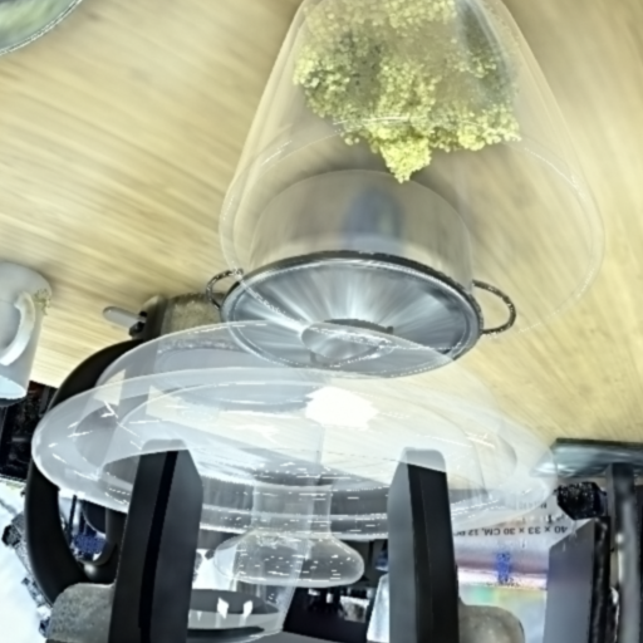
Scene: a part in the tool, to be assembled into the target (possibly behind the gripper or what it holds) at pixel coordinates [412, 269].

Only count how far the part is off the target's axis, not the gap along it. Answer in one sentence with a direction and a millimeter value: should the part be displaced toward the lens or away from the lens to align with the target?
It should be displaced 2 mm away from the lens.
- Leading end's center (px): (296, 425)
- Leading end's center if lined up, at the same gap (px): (407, 438)

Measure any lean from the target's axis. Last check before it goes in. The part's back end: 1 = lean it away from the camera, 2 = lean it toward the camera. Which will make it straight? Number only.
1

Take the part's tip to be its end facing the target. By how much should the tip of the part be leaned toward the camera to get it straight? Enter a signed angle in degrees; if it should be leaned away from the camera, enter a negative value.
4.9°
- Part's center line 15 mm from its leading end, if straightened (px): (287, 504)
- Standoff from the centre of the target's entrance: 39 mm
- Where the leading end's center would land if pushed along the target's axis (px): (317, 255)

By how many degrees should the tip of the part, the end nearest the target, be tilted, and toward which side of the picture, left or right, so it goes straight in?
3.4° to the right

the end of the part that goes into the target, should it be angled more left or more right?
right

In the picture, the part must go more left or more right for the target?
More right

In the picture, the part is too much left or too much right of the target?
Too much left
